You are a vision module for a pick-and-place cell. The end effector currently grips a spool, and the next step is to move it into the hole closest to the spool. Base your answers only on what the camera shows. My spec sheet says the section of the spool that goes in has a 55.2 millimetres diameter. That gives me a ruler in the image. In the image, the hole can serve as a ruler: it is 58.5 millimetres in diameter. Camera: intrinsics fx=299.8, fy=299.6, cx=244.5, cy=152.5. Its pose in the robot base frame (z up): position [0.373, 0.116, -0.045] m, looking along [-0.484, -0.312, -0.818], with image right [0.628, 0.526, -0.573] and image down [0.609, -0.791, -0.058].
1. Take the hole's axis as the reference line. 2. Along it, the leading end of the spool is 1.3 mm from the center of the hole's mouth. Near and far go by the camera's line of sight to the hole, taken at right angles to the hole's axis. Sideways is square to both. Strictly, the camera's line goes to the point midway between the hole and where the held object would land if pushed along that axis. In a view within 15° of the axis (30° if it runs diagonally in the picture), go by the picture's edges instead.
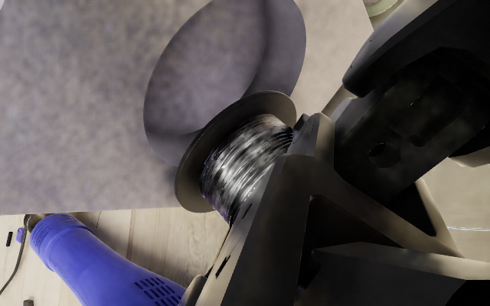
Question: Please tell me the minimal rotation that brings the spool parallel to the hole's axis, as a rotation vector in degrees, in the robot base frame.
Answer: [0, 0, 0]
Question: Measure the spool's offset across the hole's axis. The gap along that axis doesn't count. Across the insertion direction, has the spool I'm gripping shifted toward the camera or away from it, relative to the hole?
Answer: It has shifted away from the camera.
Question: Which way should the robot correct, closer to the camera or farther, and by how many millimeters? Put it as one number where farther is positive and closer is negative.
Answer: -25 mm
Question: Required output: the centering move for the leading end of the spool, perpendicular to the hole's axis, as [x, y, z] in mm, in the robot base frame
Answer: [0.0, 21.5, 19.5]
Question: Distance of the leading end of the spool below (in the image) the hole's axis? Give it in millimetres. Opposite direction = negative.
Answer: 14
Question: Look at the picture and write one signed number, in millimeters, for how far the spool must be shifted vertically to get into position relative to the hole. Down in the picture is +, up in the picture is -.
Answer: -14 mm
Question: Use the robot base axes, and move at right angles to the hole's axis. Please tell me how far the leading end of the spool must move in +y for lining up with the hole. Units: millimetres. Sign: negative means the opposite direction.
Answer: 21
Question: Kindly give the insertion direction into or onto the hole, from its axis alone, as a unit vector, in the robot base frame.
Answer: [-1.00, 0.00, 0.00]
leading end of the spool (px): (239, 155)
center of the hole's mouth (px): (235, 92)
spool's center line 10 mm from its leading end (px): (256, 172)
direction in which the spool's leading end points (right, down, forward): [-0.62, -0.61, 0.48]
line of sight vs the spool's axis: 61°
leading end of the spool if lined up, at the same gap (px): (238, 94)
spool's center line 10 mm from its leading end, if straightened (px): (257, 172)
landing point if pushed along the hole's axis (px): (237, 153)
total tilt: 0°
